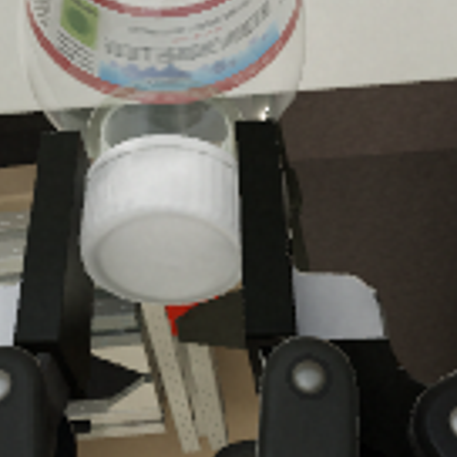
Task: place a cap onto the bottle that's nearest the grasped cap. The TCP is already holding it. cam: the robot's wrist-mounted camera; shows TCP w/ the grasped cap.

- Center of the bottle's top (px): [166, 140]
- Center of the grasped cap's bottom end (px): [166, 189]
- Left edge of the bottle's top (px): [86, 142]
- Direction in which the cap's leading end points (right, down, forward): [0.04, -0.63, 0.77]
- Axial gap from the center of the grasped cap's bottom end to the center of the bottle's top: 11.3 mm
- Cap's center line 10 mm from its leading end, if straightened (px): [167, 237]
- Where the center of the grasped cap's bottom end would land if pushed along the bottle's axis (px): [165, 142]
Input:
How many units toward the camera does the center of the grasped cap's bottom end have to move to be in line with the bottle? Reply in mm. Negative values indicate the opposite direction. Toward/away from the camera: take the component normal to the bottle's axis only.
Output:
0.5
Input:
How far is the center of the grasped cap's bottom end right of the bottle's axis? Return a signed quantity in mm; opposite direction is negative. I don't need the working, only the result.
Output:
-0.1
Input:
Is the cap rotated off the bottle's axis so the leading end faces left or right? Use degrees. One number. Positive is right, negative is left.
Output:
3
